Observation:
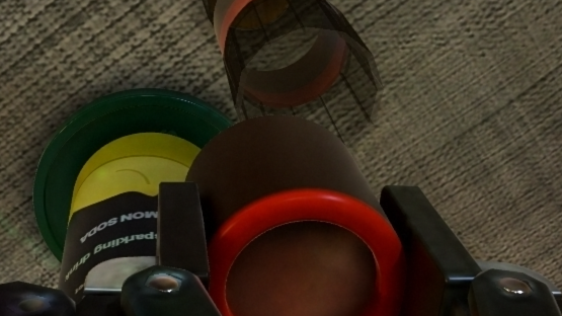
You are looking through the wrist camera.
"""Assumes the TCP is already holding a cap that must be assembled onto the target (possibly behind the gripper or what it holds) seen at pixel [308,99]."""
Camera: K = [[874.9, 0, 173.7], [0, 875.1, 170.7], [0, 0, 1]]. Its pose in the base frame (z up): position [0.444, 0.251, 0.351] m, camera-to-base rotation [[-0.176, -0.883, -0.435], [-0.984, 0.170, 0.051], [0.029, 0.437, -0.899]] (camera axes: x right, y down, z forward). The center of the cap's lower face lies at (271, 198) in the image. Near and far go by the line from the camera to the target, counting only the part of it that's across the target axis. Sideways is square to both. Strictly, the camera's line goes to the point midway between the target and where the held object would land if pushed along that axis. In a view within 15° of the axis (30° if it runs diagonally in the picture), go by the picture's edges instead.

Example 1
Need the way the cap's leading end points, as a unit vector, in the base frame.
[-0.02, 0.00, -1.00]
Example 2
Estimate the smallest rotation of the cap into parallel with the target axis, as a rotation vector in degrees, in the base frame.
[0, -1, 0]
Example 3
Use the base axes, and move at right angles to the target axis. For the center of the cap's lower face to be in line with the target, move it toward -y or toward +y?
-y
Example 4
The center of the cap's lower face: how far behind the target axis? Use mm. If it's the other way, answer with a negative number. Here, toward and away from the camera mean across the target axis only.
12
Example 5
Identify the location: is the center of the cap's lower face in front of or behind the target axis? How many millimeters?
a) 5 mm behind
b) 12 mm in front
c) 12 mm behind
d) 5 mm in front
c
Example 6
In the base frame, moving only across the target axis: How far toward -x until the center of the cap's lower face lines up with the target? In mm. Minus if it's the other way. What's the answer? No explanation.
-14
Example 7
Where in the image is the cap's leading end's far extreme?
(299, 271)
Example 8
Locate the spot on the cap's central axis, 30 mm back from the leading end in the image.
(292, 272)
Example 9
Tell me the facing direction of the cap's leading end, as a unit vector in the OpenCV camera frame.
[-0.02, -0.42, 0.91]
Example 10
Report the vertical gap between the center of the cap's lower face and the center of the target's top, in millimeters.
16 mm
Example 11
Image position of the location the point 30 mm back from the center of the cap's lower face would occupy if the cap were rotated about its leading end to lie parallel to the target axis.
(292, 275)
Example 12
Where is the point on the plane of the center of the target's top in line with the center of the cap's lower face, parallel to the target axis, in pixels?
(262, 165)
